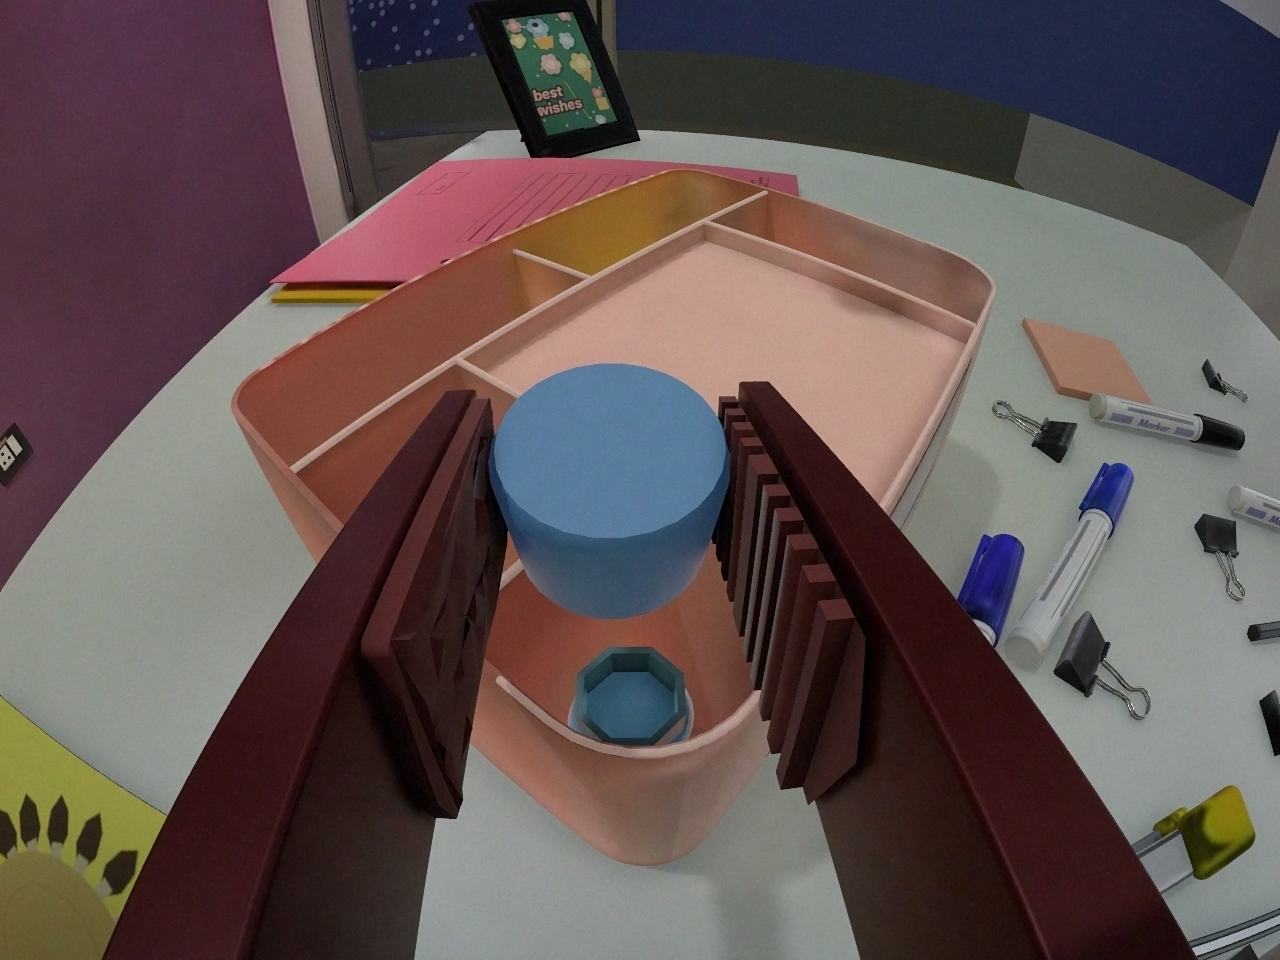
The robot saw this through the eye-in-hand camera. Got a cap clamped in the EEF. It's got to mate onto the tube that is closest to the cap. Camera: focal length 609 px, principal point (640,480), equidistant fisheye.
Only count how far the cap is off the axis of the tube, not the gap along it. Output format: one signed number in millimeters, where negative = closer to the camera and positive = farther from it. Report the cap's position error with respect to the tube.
8.2
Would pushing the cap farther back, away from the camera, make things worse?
Yes
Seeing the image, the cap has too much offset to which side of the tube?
The left
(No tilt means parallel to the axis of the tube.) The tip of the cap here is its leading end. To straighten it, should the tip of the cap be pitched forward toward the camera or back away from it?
The tip should be pitched forward toward the camera.
